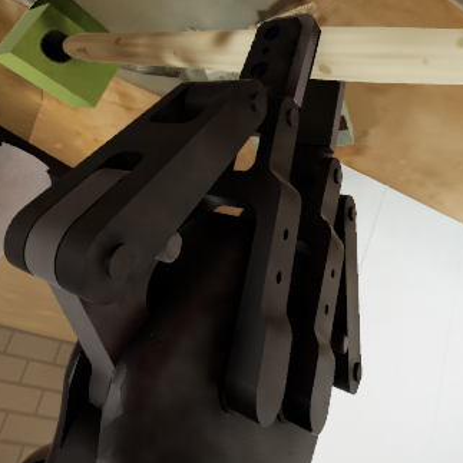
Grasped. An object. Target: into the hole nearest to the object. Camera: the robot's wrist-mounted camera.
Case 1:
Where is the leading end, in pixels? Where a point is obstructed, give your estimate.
(73, 46)
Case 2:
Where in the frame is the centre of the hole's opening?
(58, 46)
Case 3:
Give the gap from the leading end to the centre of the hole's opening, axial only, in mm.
9.5
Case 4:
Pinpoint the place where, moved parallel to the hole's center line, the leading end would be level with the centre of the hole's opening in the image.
(66, 47)
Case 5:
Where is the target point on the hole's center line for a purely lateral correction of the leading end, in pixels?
(64, 45)
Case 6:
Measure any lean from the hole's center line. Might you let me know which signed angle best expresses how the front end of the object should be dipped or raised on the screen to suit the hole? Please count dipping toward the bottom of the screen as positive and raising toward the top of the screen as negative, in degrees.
+5.4°
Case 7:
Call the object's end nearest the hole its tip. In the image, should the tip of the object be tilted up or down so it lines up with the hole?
down
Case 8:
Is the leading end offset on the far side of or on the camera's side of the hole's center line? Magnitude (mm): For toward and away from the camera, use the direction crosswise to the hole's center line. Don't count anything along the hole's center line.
6.0 mm to the far side
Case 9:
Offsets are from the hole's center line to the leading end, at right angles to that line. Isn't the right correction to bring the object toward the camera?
Yes
